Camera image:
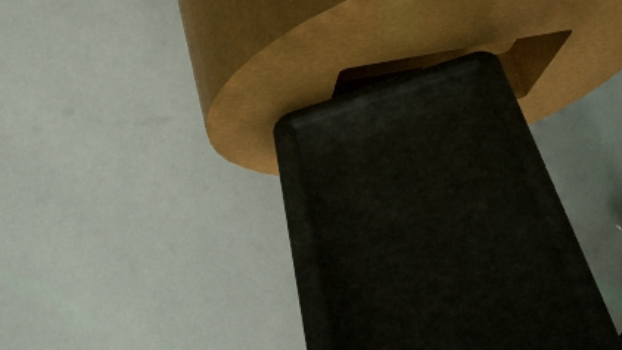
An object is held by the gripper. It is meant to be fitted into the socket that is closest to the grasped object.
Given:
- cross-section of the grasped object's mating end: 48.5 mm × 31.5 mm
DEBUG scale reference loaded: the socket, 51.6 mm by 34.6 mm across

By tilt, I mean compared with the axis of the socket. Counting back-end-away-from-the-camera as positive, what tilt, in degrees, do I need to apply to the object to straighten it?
24 degrees

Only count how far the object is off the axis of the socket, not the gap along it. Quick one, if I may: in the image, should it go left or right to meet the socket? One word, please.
right

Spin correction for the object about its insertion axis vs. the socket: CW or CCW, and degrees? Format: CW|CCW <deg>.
CW 19
